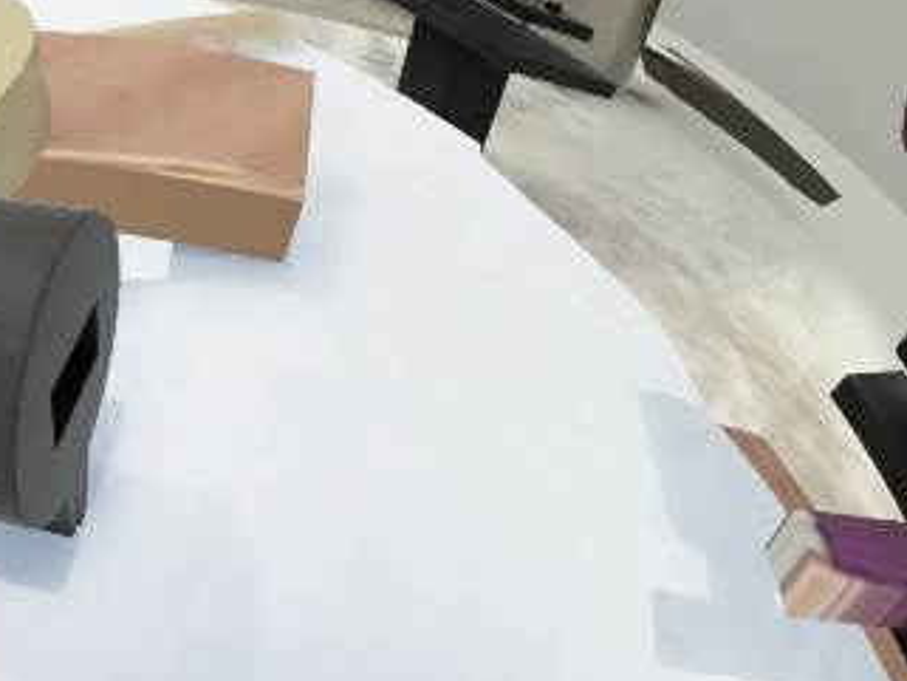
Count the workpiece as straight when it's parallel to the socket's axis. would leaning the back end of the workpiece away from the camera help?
yes

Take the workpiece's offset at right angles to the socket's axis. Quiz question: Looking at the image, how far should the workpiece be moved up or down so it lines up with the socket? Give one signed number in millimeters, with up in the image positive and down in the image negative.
-1.7 mm

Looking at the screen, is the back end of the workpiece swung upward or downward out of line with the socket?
upward

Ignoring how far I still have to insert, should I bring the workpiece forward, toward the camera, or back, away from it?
I should bring it back.
